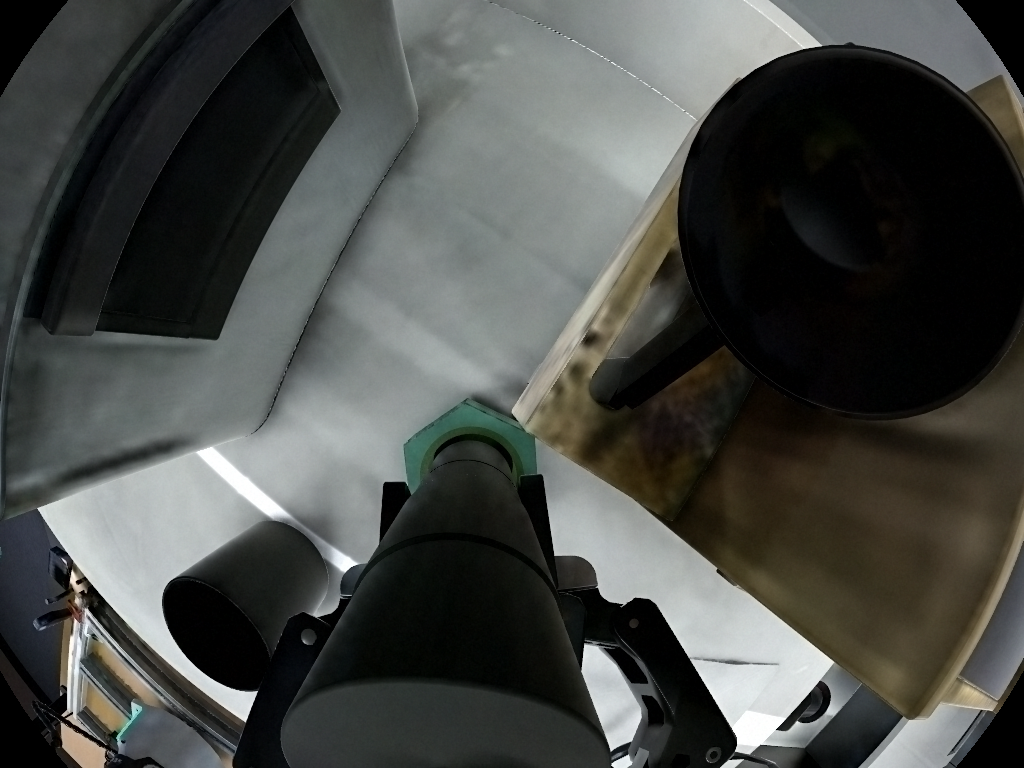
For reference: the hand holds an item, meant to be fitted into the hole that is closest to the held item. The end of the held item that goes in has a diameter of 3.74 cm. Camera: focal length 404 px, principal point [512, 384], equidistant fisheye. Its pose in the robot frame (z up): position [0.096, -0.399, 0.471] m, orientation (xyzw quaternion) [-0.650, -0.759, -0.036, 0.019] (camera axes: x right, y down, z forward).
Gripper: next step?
It's lined up and straight, so guide it straight in.
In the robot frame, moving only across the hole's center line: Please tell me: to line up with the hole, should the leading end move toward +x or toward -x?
-x
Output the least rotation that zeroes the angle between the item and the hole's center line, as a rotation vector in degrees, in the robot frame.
[0, 2, 0]
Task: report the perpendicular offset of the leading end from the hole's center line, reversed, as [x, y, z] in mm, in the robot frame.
[-1.0, 0.5, 0.0]
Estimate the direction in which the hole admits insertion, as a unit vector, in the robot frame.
[0.00, 0.00, -1.00]
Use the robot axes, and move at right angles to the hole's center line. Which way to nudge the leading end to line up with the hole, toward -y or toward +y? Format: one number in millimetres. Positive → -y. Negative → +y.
-0.5
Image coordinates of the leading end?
[470, 481]
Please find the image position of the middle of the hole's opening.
[471, 478]
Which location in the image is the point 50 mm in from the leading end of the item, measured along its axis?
[466, 517]
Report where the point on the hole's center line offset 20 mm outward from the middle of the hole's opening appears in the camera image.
[470, 490]
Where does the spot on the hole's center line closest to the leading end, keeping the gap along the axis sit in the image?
[471, 479]
